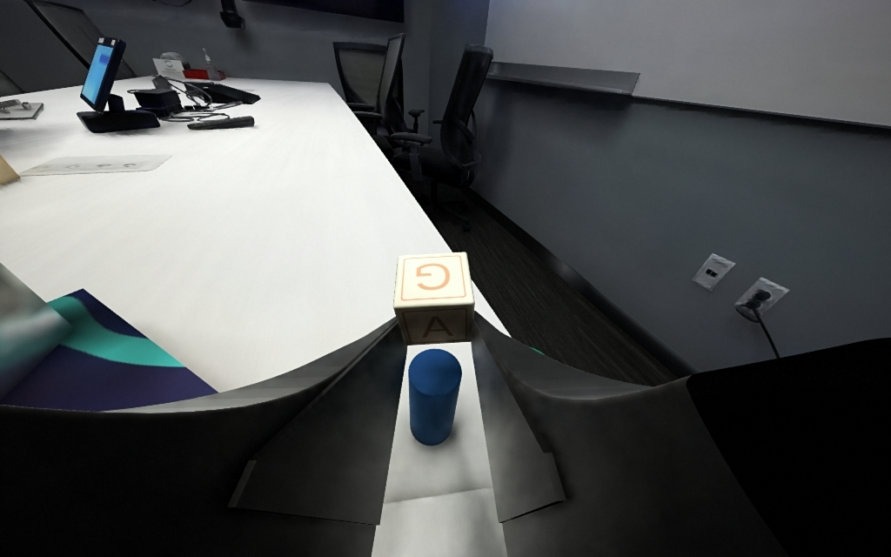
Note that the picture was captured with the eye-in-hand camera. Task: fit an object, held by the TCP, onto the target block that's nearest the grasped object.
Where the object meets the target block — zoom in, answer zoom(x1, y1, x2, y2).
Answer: zoom(330, 240, 570, 480)
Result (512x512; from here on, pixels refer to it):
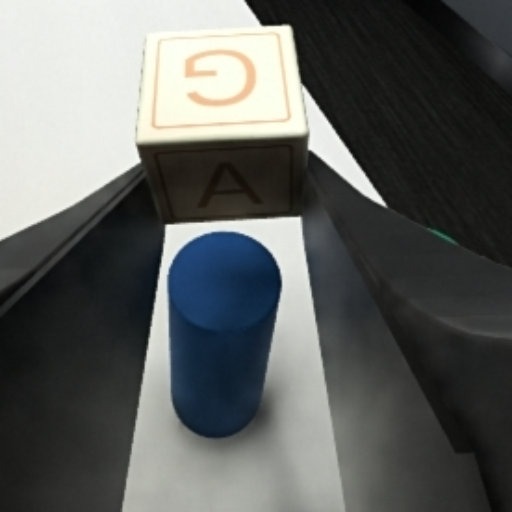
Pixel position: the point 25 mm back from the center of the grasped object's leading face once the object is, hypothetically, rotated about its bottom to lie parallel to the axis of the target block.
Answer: (237, 77)
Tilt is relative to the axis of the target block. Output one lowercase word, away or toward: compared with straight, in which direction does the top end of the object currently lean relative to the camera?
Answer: toward
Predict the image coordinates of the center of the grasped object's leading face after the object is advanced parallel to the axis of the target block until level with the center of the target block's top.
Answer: (224, 255)
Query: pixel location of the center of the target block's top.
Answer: (225, 276)
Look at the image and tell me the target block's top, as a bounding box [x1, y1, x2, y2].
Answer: [167, 229, 282, 332]
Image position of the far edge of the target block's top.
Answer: (228, 229)
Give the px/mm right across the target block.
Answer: 4.0
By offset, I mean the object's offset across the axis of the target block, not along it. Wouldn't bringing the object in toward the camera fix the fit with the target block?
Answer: Yes
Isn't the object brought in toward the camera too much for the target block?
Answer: No
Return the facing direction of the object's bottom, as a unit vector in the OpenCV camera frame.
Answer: [0.02, 0.67, 0.74]
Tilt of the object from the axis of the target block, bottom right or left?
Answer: right
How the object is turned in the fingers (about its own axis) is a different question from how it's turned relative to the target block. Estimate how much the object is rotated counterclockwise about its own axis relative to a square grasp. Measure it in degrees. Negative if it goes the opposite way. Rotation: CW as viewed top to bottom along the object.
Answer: +2
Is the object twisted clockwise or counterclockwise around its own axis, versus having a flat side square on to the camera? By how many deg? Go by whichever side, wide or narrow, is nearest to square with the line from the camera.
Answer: clockwise, 1°
